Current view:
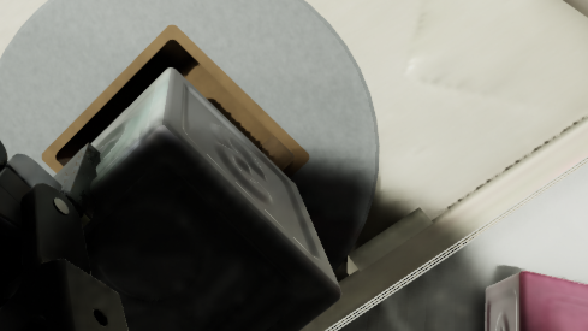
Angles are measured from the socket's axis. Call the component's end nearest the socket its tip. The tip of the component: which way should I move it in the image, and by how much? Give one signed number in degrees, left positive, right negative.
2.3°

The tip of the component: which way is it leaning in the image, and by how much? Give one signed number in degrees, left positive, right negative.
-2.3°

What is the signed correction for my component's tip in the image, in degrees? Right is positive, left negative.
-2.3°

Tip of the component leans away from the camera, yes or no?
No

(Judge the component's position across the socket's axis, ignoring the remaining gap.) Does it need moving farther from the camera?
No.

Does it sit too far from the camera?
Yes.

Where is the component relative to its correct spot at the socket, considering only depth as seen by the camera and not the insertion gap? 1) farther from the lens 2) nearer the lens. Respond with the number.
1
